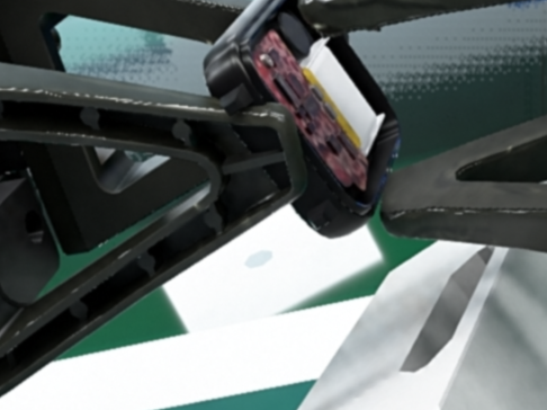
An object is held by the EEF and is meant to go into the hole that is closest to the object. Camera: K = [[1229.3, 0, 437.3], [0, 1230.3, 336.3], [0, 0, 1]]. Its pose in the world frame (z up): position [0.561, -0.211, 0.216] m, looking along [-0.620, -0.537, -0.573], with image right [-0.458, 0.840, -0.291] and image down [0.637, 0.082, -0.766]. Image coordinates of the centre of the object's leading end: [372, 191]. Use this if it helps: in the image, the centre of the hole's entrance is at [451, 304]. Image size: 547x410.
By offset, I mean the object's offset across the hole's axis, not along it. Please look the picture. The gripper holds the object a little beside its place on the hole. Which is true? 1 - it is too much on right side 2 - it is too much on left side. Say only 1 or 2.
1
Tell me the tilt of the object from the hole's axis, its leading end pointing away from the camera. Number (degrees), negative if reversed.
9
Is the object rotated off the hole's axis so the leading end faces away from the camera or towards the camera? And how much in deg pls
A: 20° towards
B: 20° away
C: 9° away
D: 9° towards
C
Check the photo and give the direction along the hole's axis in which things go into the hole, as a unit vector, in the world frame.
[0.09, 0.44, -0.89]
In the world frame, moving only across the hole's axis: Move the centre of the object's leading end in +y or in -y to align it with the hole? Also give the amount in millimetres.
-y, 2.0 mm
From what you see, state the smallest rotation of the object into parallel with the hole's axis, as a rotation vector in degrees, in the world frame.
[7, -6, -2]
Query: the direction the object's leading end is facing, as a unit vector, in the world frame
[-0.01, 0.33, -0.94]
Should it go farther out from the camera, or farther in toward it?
Farther out from the camera, 2.5 mm.
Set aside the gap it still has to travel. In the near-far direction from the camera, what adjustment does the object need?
Move it farther from the camera.
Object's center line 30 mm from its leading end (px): [270, 52]
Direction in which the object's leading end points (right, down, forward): [0.56, 0.74, 0.37]
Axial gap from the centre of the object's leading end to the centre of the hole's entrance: 25.4 mm
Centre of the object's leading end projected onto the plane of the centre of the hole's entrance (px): [455, 304]
